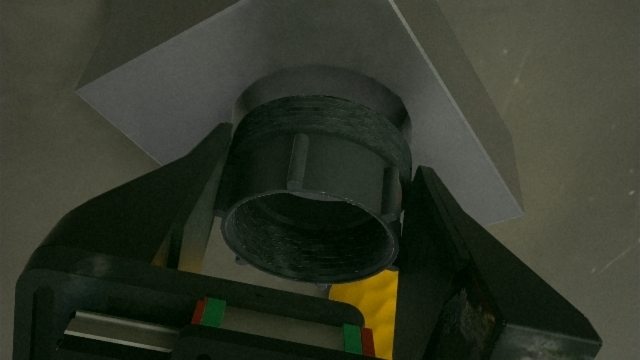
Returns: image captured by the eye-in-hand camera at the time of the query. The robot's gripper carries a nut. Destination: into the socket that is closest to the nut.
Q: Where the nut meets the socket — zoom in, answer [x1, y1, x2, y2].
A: [200, 0, 550, 350]
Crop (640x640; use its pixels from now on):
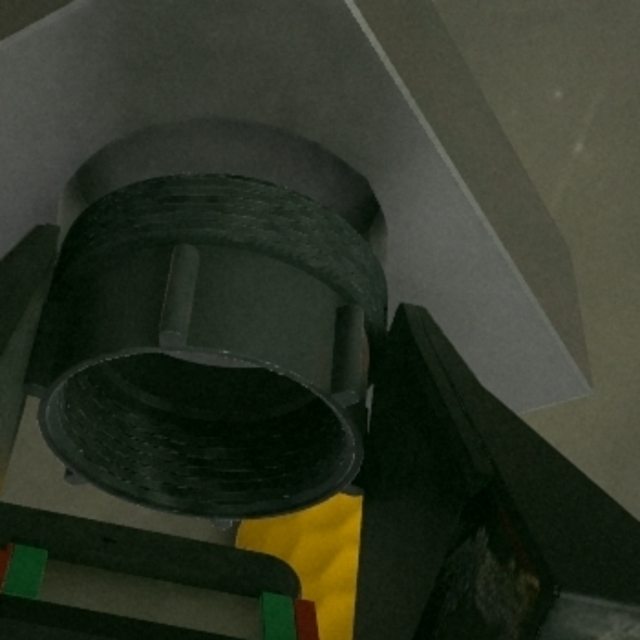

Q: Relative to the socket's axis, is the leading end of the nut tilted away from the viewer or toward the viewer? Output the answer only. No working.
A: toward

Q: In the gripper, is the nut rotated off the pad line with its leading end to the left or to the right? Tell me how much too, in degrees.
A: 0°

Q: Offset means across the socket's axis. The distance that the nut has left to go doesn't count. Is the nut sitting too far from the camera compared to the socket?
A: No

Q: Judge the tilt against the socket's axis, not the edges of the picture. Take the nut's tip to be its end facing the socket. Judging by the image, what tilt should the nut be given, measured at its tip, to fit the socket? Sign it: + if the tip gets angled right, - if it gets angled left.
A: -2°
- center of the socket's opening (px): (221, 247)
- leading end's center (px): (221, 285)
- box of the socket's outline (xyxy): [57, 114, 388, 353]
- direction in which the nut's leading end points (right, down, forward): [0.12, -0.80, 0.59]

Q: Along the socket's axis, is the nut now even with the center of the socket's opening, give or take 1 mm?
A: no
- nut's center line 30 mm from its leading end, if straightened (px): (206, 427)
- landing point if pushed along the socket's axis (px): (227, 227)
